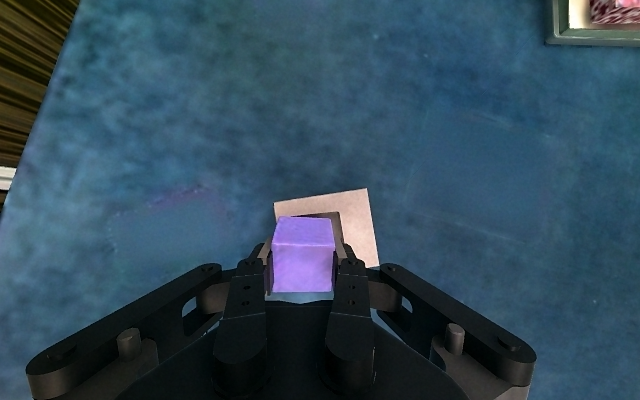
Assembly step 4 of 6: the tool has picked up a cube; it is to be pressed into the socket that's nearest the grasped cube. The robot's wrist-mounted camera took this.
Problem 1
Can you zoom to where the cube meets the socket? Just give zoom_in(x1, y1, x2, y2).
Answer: zoom_in(260, 200, 410, 350)
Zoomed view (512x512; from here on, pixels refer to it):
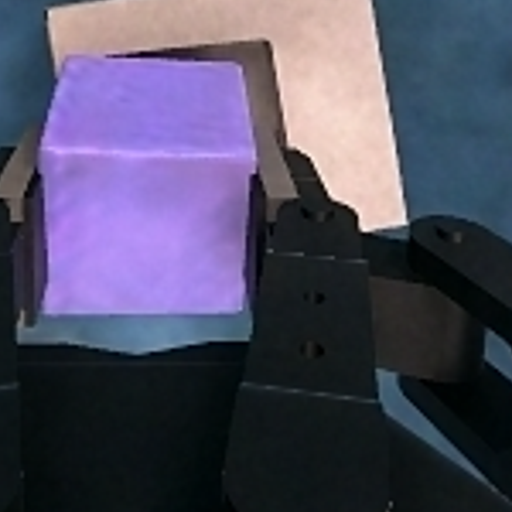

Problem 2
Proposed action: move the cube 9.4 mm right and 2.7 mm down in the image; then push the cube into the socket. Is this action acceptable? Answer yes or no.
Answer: No. Tilt the cube's tail end 27 deg up in the image, pivoting on its leading end. Turn it 10 deg counterclockwise, as seen from its tail end. Then make that move, and push it straight in.

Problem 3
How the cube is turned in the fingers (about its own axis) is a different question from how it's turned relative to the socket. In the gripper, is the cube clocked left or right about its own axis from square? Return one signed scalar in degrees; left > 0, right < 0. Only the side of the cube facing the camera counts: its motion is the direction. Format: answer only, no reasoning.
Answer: 0

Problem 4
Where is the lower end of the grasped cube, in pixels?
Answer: (151, 127)

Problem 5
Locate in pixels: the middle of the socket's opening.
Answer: (195, 130)

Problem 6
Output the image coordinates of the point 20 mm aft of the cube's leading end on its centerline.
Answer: (149, 185)

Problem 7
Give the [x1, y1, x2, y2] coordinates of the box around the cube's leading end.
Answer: [60, 53, 243, 195]

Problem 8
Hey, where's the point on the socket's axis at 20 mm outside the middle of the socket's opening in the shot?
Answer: (194, 142)

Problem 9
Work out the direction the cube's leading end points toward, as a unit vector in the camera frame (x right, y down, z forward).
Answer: [-0.04, -0.40, 0.91]

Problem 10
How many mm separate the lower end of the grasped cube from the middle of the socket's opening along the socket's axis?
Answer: Unclear when looking along the axis: probably 5 to 24 mm. A side view would settle it.

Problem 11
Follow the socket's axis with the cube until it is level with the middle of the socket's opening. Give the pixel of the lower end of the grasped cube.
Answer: (155, 119)

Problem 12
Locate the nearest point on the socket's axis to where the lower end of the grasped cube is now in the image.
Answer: (195, 140)

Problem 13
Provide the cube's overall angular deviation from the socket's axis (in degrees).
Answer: 27 deg

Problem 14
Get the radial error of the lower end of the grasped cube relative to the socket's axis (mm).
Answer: 9.8 mm
